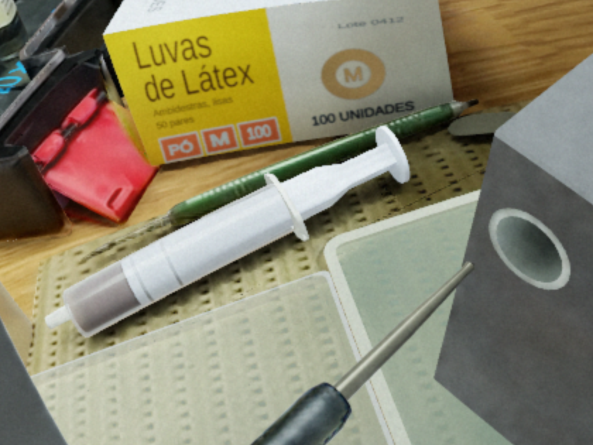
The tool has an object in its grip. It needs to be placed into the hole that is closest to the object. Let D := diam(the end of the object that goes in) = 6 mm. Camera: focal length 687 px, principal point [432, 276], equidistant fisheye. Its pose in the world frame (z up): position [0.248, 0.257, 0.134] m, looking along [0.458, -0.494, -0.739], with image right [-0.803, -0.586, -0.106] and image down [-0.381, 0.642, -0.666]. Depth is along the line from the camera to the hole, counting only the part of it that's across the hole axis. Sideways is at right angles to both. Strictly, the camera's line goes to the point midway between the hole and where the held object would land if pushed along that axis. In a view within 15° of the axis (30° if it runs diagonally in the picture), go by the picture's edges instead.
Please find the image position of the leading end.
[473, 263]

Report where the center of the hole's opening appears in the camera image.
[528, 250]

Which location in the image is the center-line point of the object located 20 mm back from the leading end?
[365, 368]

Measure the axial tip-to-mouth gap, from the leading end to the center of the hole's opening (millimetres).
5.6

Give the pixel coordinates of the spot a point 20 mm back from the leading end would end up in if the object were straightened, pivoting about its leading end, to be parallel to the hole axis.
[364, 366]

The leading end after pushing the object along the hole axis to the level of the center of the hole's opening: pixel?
[499, 237]

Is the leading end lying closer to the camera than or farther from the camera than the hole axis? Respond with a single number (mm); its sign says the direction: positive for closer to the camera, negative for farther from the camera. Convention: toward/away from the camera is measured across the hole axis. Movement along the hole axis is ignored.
-2.8

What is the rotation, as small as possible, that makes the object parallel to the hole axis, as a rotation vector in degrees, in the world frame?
[1, 0, 0]

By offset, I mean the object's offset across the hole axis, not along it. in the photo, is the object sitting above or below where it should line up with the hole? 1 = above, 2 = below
1

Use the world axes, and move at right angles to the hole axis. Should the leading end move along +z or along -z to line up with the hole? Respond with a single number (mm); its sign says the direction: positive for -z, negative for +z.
-0.5

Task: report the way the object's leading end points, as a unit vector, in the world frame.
[-0.08, -1.00, 0.02]
